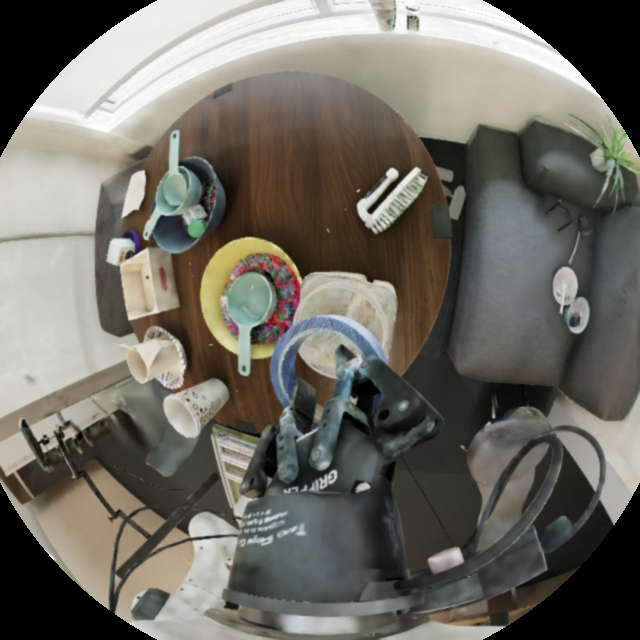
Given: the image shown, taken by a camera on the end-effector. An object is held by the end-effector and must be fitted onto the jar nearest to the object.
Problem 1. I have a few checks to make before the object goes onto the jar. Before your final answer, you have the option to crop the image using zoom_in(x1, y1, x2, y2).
zoom_in(230, 240, 460, 470)
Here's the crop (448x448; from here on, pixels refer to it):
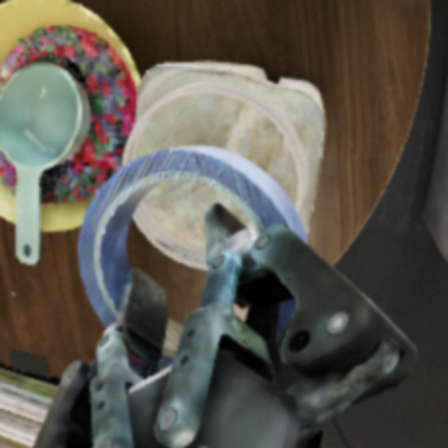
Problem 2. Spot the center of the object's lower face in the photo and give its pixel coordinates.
(199, 254)
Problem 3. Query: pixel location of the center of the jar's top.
(208, 183)
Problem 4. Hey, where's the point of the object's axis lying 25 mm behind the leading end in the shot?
(179, 270)
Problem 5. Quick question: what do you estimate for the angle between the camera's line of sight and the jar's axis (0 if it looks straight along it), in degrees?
19.5 degrees
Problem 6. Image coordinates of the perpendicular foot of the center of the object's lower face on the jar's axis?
(202, 191)
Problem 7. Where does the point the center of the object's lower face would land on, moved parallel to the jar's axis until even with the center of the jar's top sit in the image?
(206, 243)
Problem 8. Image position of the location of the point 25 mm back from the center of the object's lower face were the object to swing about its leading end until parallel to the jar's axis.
(185, 277)
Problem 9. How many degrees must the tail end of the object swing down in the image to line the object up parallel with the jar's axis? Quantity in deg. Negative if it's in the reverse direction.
6.5
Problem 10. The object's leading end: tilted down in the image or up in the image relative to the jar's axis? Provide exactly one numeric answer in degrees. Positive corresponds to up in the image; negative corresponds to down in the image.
-6.5
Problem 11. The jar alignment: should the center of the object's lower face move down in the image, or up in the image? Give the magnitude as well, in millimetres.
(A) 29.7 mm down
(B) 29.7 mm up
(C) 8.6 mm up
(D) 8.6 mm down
B
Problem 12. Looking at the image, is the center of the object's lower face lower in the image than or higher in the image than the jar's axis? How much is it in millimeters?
Lower, 29.7 mm
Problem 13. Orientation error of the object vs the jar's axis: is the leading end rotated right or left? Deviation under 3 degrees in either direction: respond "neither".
Right
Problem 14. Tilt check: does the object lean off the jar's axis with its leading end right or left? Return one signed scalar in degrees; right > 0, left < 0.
5.9
